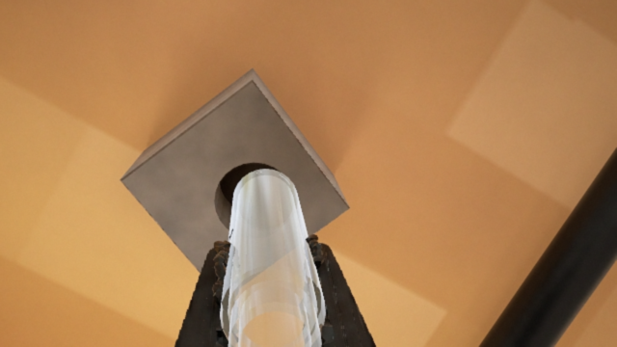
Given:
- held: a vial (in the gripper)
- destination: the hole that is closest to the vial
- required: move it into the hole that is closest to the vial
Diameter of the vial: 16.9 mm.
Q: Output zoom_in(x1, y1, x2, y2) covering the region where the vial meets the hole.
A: zoom_in(170, 130, 370, 330)
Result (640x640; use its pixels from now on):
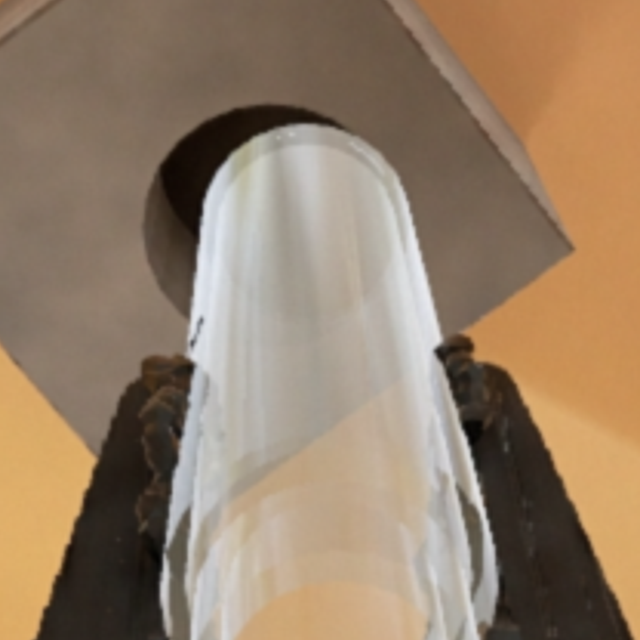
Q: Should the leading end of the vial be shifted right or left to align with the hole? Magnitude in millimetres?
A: Left, 3 mm
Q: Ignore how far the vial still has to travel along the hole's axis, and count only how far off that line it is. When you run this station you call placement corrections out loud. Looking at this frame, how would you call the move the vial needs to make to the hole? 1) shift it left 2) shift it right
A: 1
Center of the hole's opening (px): (270, 227)
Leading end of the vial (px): (305, 221)
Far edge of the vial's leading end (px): (308, 320)
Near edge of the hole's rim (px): (266, 103)
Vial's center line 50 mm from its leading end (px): (321, 454)
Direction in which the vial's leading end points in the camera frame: [-0.08, -0.23, 0.97]
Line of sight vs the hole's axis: 16°
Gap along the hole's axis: 0 mm
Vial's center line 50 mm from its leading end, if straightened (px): (319, 457)
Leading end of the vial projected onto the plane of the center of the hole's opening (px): (305, 221)
